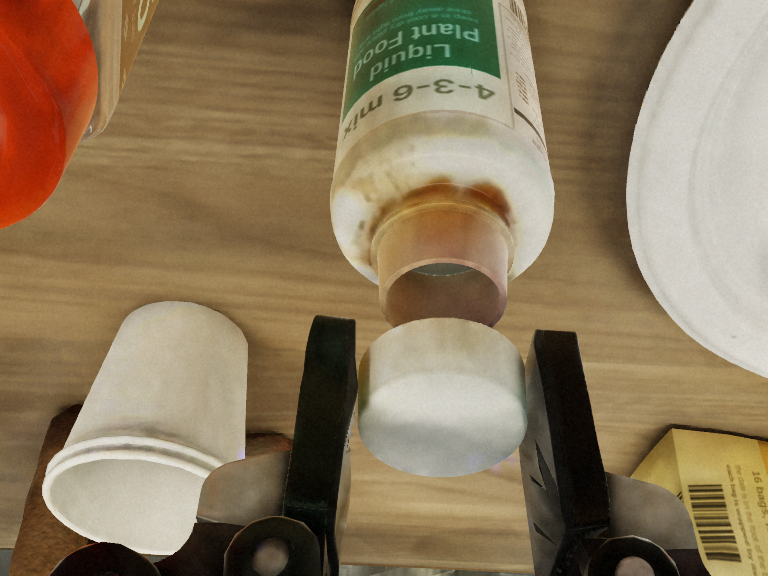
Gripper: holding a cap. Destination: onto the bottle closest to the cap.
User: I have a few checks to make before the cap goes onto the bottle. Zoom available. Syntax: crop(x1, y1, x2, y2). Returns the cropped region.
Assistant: crop(290, 180, 620, 510)
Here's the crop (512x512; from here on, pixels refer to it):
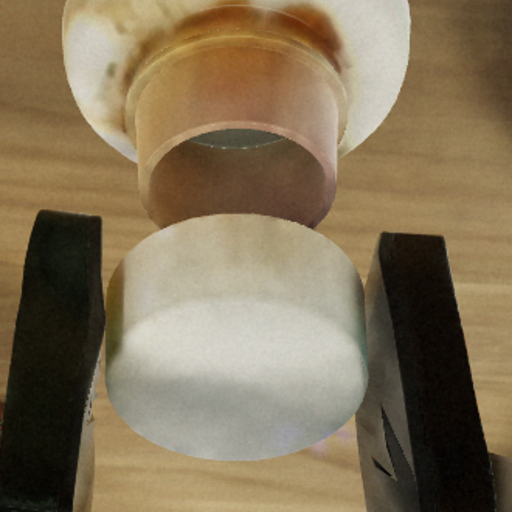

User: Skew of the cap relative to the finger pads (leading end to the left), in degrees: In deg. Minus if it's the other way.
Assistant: 0

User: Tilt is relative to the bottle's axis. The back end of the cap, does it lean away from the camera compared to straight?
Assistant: No

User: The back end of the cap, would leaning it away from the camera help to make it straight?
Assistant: Yes

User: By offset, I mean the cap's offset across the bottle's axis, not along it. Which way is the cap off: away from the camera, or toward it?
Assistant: away

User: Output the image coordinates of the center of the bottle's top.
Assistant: (237, 192)

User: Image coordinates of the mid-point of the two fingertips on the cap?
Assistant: (232, 274)

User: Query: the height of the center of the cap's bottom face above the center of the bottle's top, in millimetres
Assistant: 14 mm

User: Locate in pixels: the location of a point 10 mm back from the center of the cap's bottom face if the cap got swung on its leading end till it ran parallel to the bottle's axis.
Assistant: (235, 378)
